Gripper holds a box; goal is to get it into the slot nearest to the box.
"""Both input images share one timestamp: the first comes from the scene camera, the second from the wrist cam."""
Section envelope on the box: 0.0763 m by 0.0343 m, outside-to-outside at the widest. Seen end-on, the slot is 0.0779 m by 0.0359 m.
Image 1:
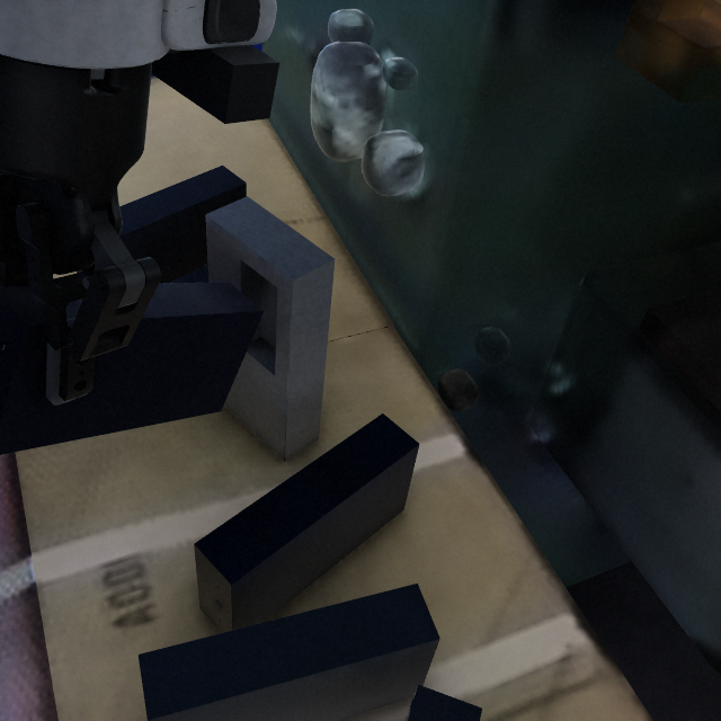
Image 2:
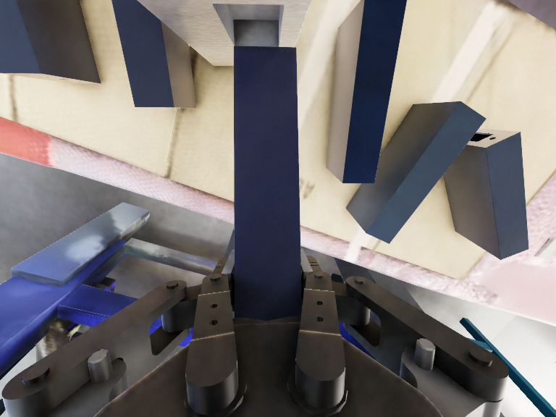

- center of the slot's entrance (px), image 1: (258,319)
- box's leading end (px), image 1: (225,347)
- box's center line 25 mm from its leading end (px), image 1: (195,351)
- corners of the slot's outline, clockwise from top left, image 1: (240,259), (277,288), (275,376), (241,347)
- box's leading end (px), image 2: (265,87)
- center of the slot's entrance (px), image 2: (253,30)
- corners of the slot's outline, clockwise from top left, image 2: (211,3), (284,4), (278,47), (234,46)
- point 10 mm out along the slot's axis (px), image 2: (254,48)
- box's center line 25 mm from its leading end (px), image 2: (266,121)
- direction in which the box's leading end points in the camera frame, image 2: [-0.02, -1.00, 0.06]
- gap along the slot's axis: 33 mm
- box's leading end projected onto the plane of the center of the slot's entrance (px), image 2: (264,30)
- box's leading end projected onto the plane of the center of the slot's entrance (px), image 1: (265,325)

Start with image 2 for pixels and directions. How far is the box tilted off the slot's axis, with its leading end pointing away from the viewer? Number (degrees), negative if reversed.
26

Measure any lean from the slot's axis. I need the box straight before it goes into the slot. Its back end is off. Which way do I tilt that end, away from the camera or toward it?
Away from the camera.

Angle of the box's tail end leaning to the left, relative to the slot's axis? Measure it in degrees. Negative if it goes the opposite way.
1

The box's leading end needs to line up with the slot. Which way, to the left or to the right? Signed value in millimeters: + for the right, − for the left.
-7
